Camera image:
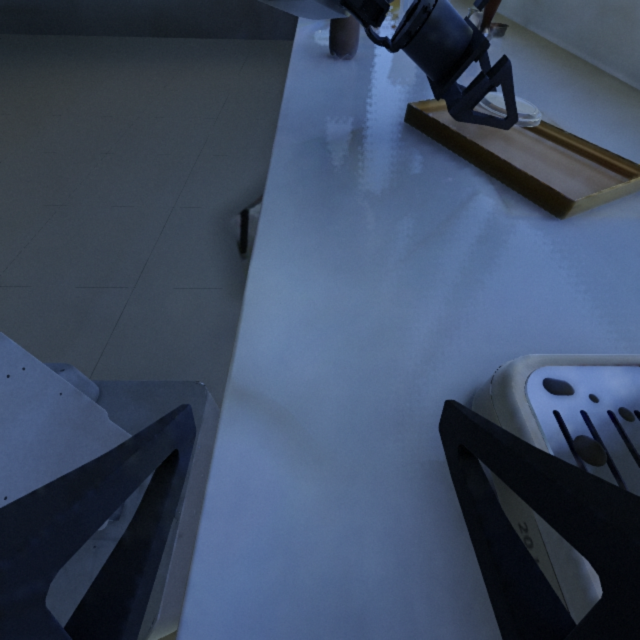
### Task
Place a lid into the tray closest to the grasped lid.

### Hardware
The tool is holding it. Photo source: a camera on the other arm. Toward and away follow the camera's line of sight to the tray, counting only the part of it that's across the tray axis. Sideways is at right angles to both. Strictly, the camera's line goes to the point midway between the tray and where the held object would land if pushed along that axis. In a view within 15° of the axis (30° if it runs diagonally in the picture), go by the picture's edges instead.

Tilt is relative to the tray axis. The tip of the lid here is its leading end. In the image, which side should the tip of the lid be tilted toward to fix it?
Right
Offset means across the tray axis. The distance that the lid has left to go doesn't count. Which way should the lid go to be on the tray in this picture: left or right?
right
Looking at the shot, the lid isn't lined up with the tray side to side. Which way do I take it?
Right
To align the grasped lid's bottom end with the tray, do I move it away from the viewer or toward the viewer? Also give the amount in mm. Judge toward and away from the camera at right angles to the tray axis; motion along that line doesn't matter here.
Can't tell exactly from this view: somewhere between 33.0 mm toward and 19.0 mm toward. I'd look again from closer, or from another side.
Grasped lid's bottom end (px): (505,111)
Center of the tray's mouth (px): (514,134)
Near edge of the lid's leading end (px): (500,121)
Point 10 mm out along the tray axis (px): (519,125)
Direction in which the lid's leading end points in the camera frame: [-0.13, 0.60, 0.79]
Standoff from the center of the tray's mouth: 13.4 mm
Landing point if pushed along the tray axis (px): (501,123)
